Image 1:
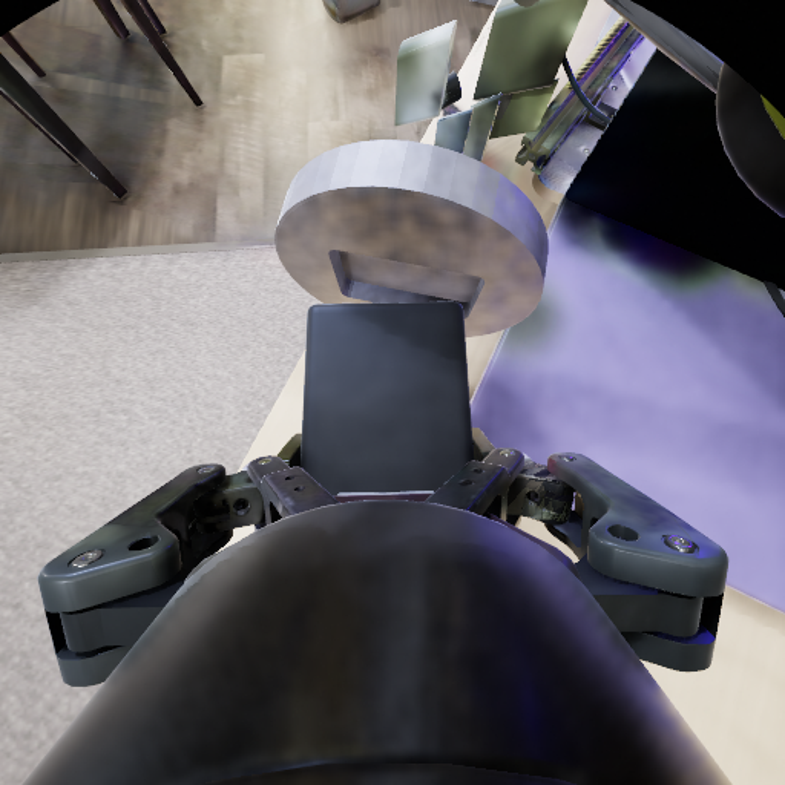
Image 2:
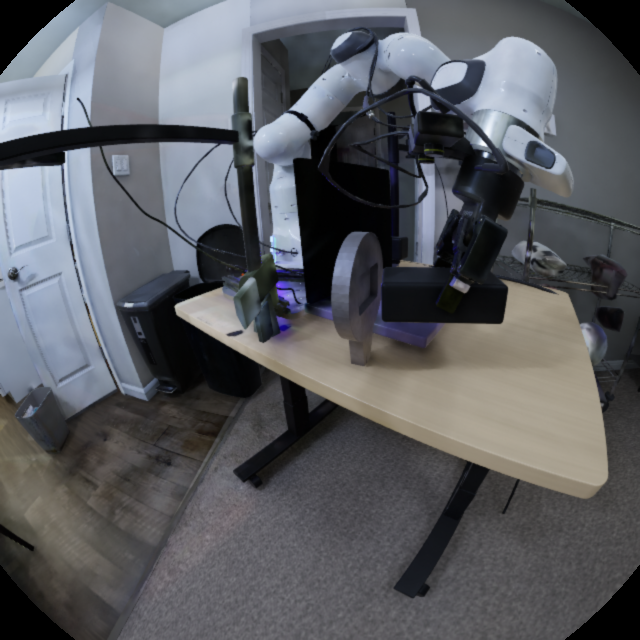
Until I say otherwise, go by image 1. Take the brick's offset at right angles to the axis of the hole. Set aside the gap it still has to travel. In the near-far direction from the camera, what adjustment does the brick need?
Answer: Move it nearer the camera.
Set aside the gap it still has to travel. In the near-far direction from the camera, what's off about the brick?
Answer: It's too far from the camera.
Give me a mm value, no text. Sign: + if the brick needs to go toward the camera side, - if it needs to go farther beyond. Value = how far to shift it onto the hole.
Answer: 3
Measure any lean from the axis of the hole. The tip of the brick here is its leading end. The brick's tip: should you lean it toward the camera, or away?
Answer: toward
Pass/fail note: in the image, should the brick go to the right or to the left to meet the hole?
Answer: To the right
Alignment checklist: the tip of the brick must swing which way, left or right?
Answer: right
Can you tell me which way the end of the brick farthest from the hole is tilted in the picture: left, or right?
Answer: Right
